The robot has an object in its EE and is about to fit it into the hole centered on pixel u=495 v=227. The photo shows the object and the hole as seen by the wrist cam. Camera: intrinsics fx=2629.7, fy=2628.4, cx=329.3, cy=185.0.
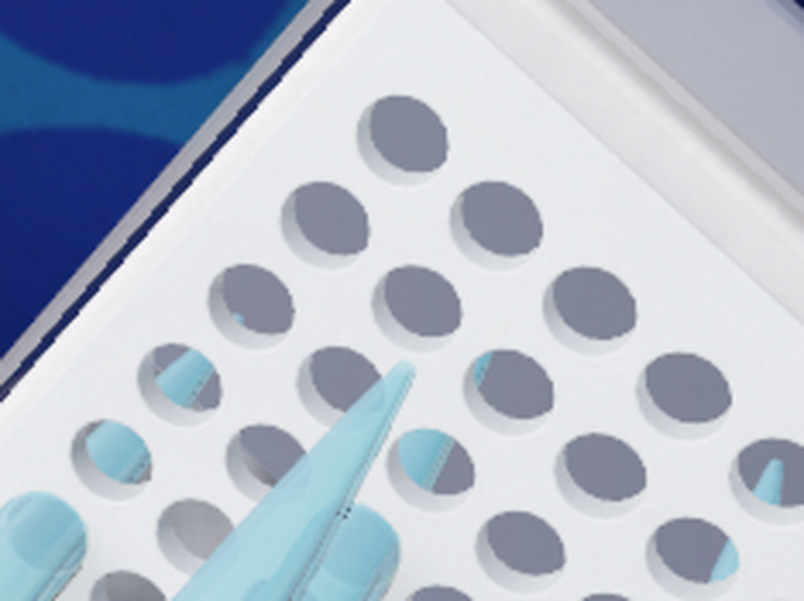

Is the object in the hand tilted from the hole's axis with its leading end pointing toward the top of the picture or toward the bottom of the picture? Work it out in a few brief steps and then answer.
Leading end at [406, 369]
20 mm back along its center line: [309, 503]
If it were straight, that would be at [318, 492]
The difference has a component of 13.4 px toward the bottom of the picture
At about 14.52 px/mm, that's 13.4 / 14.52 = 0.9 mm
Its back end leans asin(0.9 / 20) = 3° that way, so its leading end points toward the top of the picture
So: up
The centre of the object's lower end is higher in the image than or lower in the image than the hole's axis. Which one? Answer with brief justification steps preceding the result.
Leading end at [406, 369], hole at [495, 227]
Gap along the axis ≈ 37.5 mm
Pushed straight in, it lands at [531, 195]
Its miss has a component of 35.0 px toward the top of the picture
Scale that way ≈ 11.44 px/mm
Offset = 35.0 / 11.44 = 3.1 mm
So: higher
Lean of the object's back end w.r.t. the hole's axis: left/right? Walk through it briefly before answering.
Leading end at [406, 369]
20 mm back along its center line: [309, 503]
If it were straight, that would be at [318, 492]
The difference has a component of 9.4 px left
At about 15.46 px/mm, that's 9.4 / 15.46 = 0.6 mm
Its back end leans asin(0.6 / 20) = 2° that way, so its leading end points right
So: left
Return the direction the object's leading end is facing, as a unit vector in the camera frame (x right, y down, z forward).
[0.33, -0.36, 0.88]
